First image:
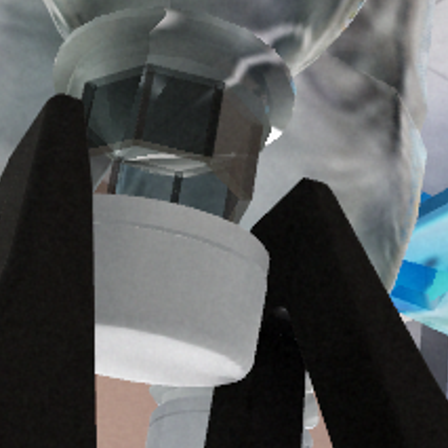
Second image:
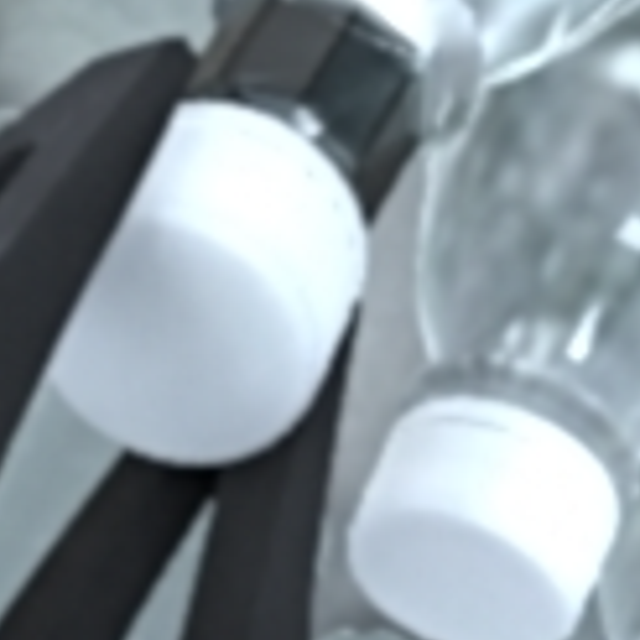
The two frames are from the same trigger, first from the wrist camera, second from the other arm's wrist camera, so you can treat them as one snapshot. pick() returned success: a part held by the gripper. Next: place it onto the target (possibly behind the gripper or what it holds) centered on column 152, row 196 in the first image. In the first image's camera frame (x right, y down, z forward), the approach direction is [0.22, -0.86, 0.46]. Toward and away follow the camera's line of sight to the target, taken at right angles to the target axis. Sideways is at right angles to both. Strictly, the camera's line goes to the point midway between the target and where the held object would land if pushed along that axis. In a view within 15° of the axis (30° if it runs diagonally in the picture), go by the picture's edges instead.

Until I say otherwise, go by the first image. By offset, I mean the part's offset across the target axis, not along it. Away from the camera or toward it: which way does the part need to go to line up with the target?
away
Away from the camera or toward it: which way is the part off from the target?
toward
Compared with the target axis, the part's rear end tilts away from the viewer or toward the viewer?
Away
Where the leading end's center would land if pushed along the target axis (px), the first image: x=154, y=189
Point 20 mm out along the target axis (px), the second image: x=165, y=349
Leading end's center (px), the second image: x=225, y=232
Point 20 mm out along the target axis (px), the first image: x=124, y=346
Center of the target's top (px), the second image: x=267, y=168
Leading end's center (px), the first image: x=145, y=237
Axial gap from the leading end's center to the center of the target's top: 6.6 mm
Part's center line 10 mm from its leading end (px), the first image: x=130, y=320
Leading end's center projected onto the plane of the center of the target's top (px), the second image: x=259, y=175
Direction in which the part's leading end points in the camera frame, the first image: [0.20, -0.94, 0.26]
